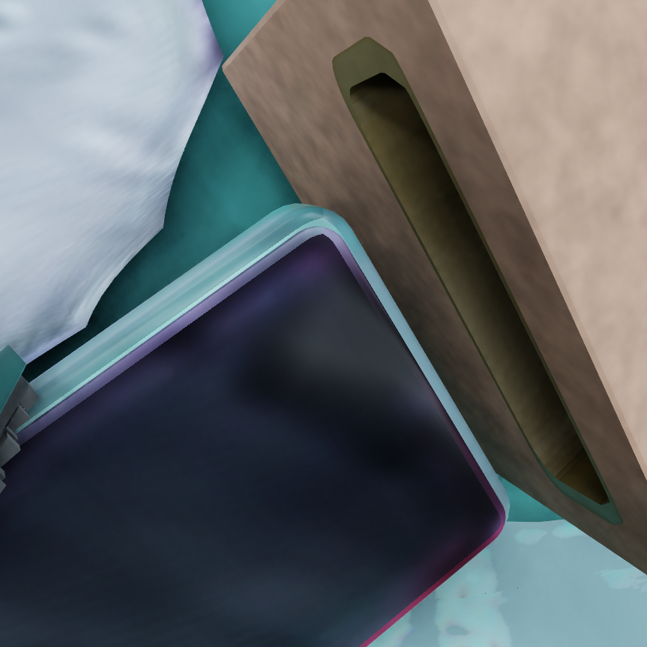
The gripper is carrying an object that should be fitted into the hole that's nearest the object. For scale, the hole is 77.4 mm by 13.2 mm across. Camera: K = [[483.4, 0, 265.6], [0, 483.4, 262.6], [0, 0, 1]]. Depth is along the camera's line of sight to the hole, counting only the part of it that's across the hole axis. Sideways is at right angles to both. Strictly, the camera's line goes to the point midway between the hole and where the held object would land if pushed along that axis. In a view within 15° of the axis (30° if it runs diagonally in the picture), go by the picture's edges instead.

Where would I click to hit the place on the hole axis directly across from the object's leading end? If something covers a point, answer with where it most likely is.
[454, 344]

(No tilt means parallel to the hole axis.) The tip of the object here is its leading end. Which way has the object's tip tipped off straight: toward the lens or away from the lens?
Toward the lens, by 5°.

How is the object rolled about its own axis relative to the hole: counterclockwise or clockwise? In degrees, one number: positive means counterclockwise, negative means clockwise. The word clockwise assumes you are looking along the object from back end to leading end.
-1

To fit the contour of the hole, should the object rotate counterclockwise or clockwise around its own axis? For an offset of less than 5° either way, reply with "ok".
ok

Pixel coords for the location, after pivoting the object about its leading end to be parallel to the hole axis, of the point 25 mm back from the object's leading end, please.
[317, 458]

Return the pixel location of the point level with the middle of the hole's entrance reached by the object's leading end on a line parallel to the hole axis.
[453, 341]

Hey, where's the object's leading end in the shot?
[425, 365]

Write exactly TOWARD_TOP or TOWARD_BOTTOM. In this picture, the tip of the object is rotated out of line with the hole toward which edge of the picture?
TOWARD_BOTTOM

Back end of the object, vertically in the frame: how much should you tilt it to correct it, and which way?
3°, down

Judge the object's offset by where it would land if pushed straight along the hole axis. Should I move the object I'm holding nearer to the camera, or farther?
I should move it nearer.

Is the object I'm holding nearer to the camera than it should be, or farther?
It's farther than it should be.

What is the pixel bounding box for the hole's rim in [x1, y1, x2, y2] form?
[341, 65, 617, 515]

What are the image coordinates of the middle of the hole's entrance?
[487, 315]

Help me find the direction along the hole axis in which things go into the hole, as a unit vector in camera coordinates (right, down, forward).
[0.79, -0.58, 0.20]

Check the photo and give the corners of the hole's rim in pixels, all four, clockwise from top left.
[341, 91], [395, 65], [617, 515], [545, 471]

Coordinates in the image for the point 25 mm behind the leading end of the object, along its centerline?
[313, 452]
